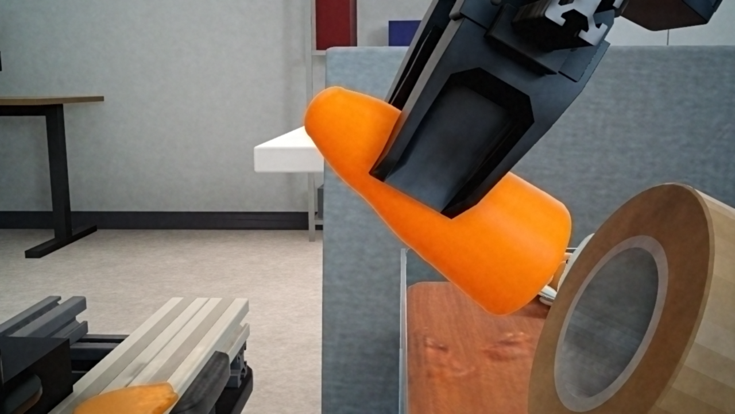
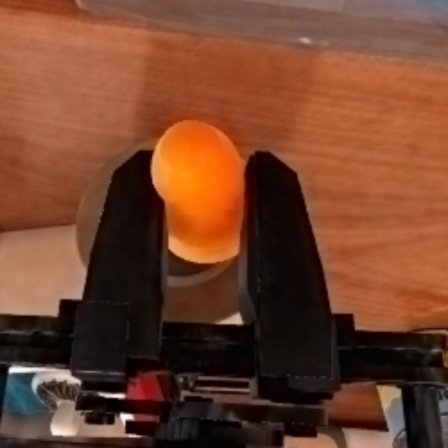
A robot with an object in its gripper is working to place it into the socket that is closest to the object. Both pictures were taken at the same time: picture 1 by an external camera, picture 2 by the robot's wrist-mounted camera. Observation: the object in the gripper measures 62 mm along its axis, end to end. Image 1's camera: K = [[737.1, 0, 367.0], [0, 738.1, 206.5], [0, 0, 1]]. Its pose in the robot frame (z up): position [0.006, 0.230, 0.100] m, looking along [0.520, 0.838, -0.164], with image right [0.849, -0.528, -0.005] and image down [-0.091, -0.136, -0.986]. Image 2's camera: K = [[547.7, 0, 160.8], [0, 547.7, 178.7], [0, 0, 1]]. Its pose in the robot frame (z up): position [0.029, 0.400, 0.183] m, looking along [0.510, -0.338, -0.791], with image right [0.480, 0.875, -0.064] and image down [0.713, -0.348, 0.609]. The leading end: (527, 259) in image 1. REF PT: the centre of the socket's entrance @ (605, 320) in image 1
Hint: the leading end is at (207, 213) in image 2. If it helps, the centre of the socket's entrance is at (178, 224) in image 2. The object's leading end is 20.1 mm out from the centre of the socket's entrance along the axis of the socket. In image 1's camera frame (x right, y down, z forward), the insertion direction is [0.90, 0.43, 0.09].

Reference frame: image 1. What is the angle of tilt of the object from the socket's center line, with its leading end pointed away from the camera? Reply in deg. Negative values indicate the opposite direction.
10

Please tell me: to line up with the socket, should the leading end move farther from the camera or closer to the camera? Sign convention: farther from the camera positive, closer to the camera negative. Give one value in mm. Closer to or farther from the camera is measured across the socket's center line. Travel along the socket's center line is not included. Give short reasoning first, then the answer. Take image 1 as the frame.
Image 1: leading end at (527, 259), socket at (605, 320)
Image 2: leading end at (207, 213), socket at (178, 224)
Let g be the gap along the axis, d the offset away from image 1's camera, and s the offset downward in image 1
s ≈ -4.9 mm
In image 1 it looks 21.4 mm out along the axis: 0.91 g + 0.42 d + 0.01 s = 21.4
In image 2 it looks 8.4 mm across the axis (right is positive): 0.99 d - 0.15 s = 8.4
Solving: g = 20.0 mm, d = 7.7 mm
Final answer: -7.7

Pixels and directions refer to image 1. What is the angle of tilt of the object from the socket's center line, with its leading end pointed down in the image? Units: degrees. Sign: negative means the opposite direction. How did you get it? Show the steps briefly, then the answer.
Leading end at (527, 259)
50 mm back along its center line: (351, 144)
If it were straight, that would be at (334, 167)
The difference has a component of 26.4 px up in the image
At about 4.5 px/mm, that's 26.4 / 4.5 = 5.9 mm
Its back end leans asin(5.9 / 50) = 7° that way, so its leading end points down in the image
Final answer: 7

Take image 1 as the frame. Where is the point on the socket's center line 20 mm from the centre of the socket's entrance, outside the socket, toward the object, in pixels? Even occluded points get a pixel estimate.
(527, 283)

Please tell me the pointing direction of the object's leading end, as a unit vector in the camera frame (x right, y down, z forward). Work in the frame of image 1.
[0.82, 0.51, 0.26]

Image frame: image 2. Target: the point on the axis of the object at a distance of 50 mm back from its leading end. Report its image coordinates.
(188, 152)

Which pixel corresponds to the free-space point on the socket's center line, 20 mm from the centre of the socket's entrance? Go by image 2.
(180, 199)

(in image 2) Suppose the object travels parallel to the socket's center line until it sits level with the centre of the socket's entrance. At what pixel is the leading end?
(203, 236)

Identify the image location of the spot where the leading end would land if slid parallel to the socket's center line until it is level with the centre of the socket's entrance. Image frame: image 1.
(601, 294)

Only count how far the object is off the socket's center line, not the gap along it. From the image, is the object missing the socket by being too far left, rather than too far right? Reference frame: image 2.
No

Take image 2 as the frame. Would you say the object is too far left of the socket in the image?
No

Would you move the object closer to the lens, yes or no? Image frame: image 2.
No

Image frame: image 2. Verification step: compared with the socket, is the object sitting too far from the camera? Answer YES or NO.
NO
